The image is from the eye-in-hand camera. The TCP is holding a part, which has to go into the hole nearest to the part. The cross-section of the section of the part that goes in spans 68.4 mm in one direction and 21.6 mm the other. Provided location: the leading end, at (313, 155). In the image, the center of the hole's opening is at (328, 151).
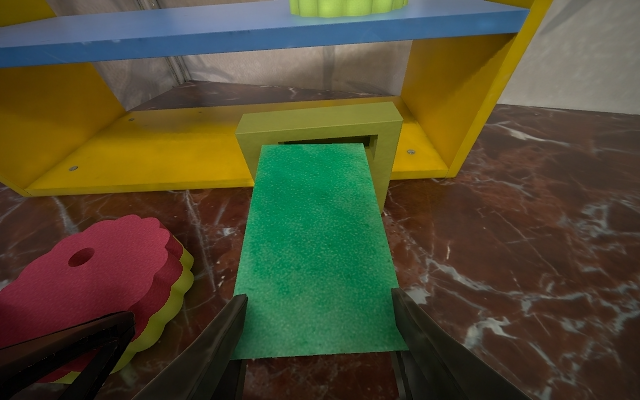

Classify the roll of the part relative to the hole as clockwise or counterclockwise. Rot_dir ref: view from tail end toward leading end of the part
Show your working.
Across its leading end, its midline runs from (265, 156) to (360, 154)
Matched to the hole, that would run from (266, 159) to (360, 151)
So it's rolled about 4° clockwise
=> clockwise

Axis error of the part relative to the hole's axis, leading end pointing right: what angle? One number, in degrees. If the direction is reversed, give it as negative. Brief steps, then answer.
Leading end at (313, 155)
50 mm back along its center line: (315, 214)
If it were straight, that would be at (314, 208)
The difference has a component of 0.3 px right
At about 1.76 px/mm, that's 0.3 / 1.76 = 0.2 mm
Its tail end leans asin(0.2 / 50) = 0° that way
=> 0

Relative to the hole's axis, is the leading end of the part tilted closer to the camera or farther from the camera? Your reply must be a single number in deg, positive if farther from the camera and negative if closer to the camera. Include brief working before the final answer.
Leading end at (313, 155)
50 mm back along its center line: (315, 214)
If it were straight, that would be at (314, 208)
The difference has a component of 5.7 px farther from the camera
At about 1.13 px/mm, that's 5.7 / 1.13 = 5.0 mm
Its tail end leans asin(5.0 / 50) = 6° that way, so its leading end points closer to the camera
=> -6
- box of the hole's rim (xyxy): [277, 133, 378, 167]
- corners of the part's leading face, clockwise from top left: (262, 144), (363, 142), (358, 165), (268, 167)
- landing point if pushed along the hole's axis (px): (313, 152)
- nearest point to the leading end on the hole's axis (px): (328, 154)
